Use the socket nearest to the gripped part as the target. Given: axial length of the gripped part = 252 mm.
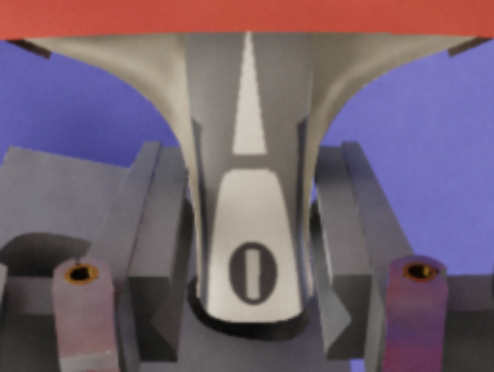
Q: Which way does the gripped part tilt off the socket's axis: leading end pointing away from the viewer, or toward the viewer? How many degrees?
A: Away, 12.3°
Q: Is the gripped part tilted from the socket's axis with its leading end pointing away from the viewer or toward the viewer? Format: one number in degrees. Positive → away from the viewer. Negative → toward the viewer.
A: +12.3
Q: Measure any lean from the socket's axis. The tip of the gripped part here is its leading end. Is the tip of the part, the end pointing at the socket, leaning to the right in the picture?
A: Yes
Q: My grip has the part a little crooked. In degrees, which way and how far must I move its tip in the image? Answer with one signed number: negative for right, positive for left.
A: 12.0°
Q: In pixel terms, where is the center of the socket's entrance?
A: x=249, y=302
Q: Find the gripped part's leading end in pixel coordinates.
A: x=254, y=289
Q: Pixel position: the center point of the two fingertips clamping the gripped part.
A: x=251, y=184
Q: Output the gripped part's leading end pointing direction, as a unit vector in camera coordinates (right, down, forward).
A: [-0.06, 0.62, 0.78]
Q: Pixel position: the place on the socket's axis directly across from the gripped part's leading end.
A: x=254, y=289
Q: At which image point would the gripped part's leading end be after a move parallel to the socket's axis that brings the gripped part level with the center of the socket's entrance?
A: x=249, y=302
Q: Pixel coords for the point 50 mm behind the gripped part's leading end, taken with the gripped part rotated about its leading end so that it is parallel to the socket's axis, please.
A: x=303, y=166
